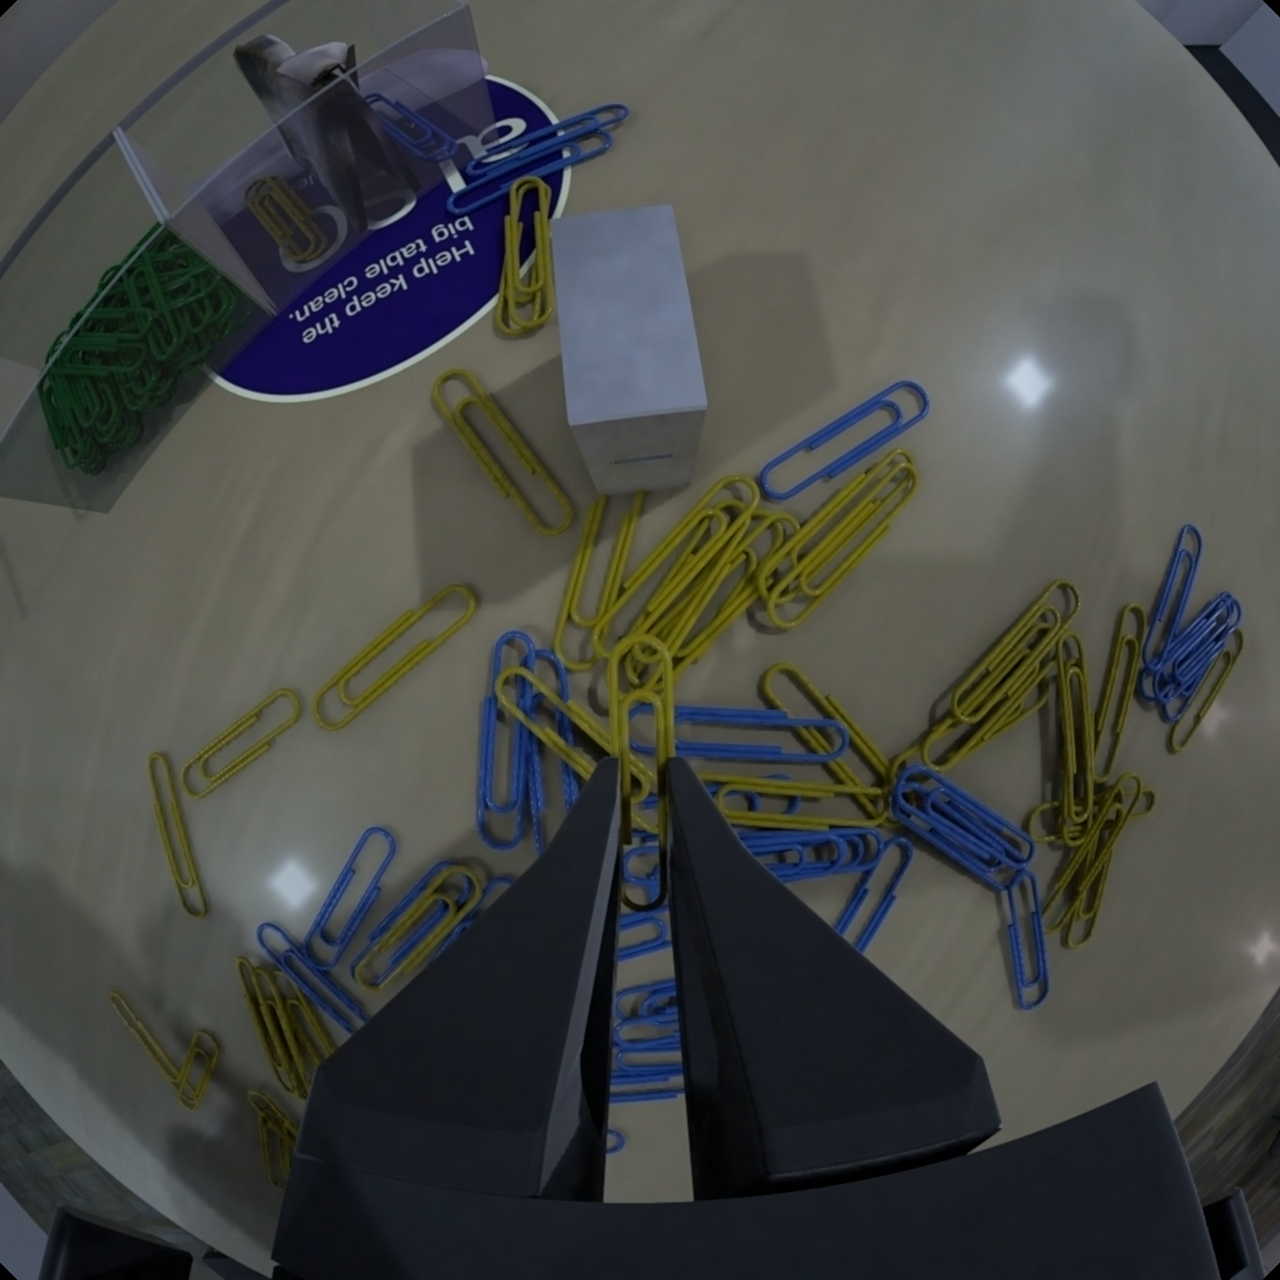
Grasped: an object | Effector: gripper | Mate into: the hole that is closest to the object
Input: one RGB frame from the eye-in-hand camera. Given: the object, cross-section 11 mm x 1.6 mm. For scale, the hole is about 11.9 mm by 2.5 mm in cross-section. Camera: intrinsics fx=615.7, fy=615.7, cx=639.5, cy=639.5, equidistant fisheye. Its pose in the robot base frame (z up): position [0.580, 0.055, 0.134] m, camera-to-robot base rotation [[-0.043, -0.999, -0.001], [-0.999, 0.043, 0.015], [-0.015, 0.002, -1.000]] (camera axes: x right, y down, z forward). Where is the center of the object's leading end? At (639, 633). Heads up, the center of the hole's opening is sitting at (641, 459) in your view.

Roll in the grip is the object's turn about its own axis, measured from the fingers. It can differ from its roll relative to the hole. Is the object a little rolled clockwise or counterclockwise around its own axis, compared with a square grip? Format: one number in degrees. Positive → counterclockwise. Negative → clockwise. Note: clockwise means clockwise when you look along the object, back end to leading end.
5.2
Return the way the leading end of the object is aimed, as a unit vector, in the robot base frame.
[1.00, -0.01, -0.01]
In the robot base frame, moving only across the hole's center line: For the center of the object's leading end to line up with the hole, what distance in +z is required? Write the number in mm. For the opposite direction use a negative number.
-4.1
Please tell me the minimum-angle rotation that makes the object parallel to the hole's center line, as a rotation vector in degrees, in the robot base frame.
[0, -1, 5]
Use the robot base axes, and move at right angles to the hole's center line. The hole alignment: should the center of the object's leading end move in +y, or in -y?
-y
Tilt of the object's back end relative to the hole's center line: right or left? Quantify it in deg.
5.0° left
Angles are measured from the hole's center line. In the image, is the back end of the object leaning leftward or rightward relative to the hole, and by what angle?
Leftward, 5.0°
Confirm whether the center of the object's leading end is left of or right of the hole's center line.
Left
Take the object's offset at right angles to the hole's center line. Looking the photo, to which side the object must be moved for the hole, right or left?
Right
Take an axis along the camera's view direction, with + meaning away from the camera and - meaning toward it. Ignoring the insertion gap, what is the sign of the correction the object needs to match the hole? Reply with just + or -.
+
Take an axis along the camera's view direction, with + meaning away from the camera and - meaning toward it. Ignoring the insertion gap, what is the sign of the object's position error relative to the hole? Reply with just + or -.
-
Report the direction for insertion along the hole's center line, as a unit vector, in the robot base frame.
[1.00, 0.07, 0.00]
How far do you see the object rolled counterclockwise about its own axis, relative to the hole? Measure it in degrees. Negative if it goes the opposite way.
3.3
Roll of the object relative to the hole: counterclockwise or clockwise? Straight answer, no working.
Counterclockwise
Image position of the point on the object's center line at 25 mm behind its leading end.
(643, 778)
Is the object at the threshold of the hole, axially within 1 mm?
No
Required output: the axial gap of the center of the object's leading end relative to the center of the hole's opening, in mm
31.5
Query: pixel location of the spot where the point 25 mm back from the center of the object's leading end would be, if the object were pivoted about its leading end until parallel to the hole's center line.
(656, 777)
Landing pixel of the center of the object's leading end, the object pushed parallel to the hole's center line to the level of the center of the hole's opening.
(618, 455)
